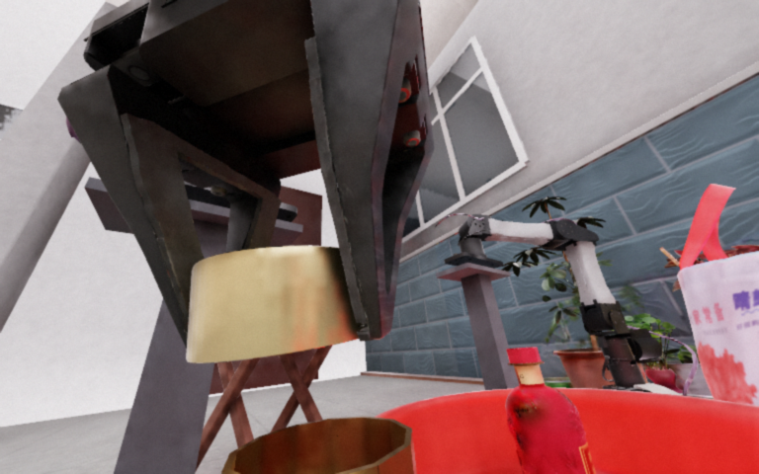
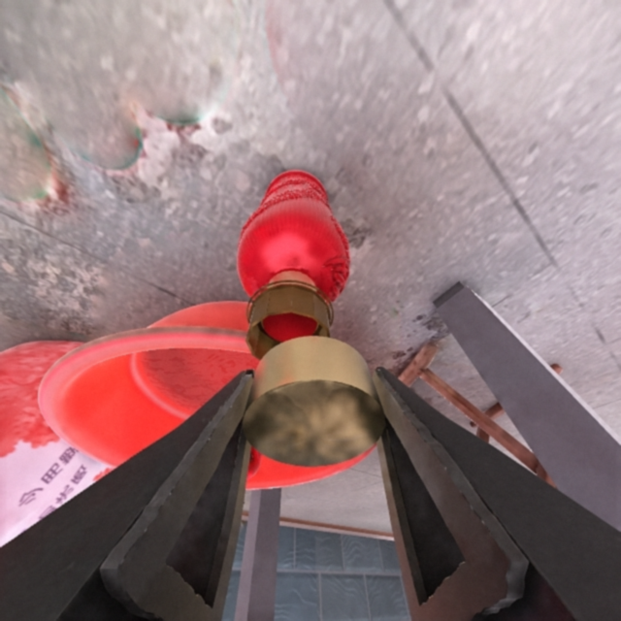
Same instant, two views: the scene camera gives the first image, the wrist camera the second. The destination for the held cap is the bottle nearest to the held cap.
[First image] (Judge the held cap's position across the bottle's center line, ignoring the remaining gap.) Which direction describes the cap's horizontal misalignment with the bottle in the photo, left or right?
Left
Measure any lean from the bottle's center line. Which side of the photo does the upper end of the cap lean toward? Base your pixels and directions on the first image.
The left.
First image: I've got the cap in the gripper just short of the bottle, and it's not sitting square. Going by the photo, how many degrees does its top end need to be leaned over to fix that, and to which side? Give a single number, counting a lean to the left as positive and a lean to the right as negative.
-4°
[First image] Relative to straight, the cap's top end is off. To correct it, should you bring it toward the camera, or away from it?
away
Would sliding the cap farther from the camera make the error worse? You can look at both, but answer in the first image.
Yes
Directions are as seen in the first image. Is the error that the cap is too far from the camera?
Yes
